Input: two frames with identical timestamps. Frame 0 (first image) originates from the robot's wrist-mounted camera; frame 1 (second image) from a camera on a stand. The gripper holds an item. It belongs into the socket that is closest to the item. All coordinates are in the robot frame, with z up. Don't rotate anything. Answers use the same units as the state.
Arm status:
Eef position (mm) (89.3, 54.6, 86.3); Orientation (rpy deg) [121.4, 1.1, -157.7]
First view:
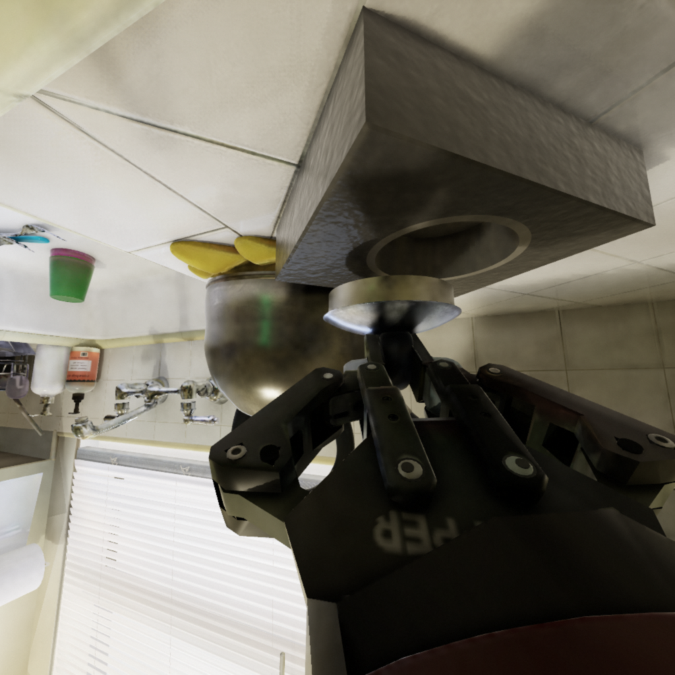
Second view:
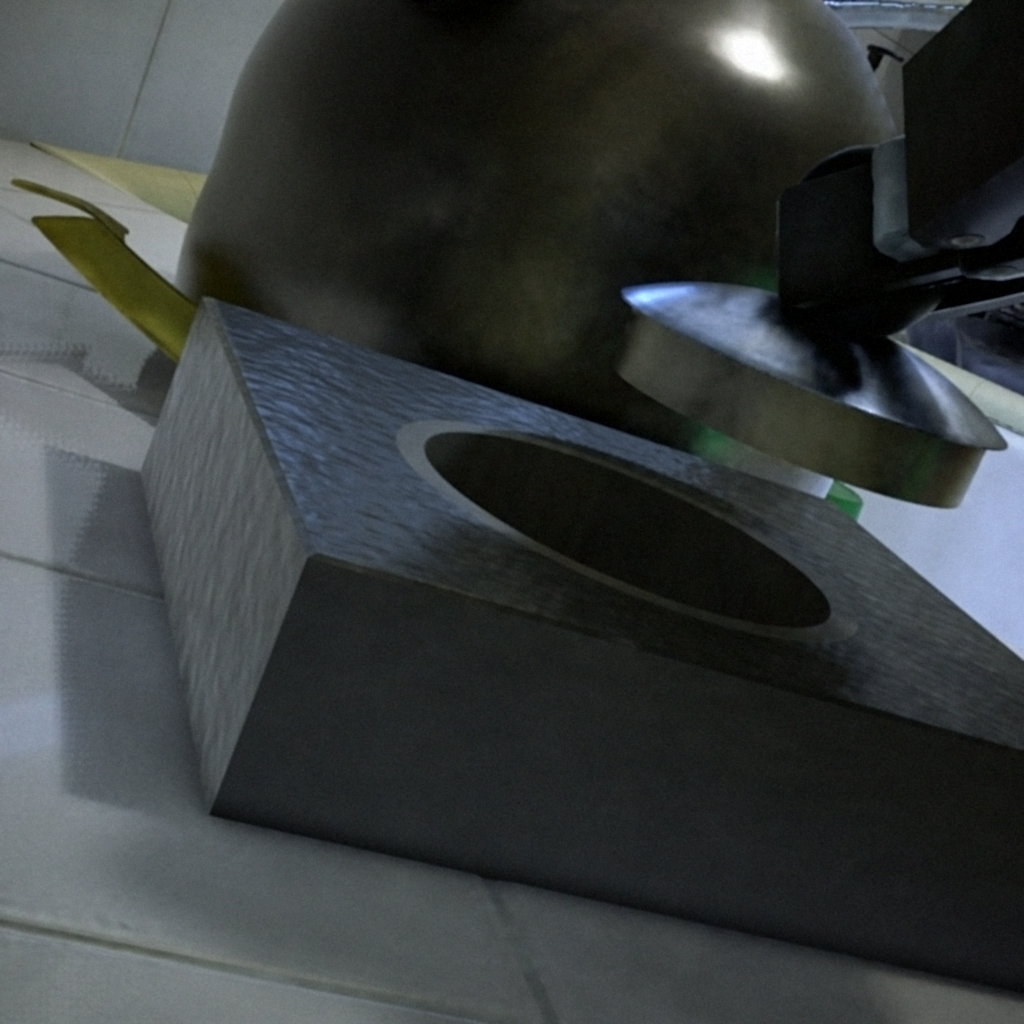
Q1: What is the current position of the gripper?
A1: (89.3, 54.6, 86.3)

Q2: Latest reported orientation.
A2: [121.4, 1.1, -157.7]

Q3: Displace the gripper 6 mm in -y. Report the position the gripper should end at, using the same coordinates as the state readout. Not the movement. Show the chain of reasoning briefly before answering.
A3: Now at (89.3, 54.6, 86.3)
Move by (0.0, -6.0, 0.0)
x: 89.3 + 0.0 = 89.3
y: 54.6 - 6.0 = 48.6
z: 86.3 + 0.0 = 86.3
Answer: (89.3, 48.6, 86.3)
